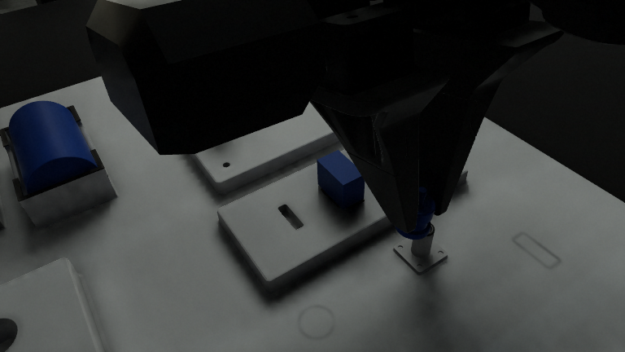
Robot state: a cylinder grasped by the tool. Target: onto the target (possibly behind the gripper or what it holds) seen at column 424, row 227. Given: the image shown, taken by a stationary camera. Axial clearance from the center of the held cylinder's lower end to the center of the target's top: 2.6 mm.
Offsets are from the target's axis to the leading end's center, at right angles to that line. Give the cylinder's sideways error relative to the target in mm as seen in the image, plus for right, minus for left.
-5.2 mm
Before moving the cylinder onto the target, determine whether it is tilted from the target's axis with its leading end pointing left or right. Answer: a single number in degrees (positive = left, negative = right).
5
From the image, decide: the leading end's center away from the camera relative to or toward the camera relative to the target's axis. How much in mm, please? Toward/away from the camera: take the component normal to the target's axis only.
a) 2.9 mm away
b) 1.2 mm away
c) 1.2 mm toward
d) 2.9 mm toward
d
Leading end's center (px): (412, 226)
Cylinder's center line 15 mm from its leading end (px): (419, 202)
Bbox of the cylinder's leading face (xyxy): [394, 213, 429, 240]
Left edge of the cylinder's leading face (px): (394, 222)
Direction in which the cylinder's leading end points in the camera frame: [-0.04, 0.71, 0.70]
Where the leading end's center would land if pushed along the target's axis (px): (411, 230)
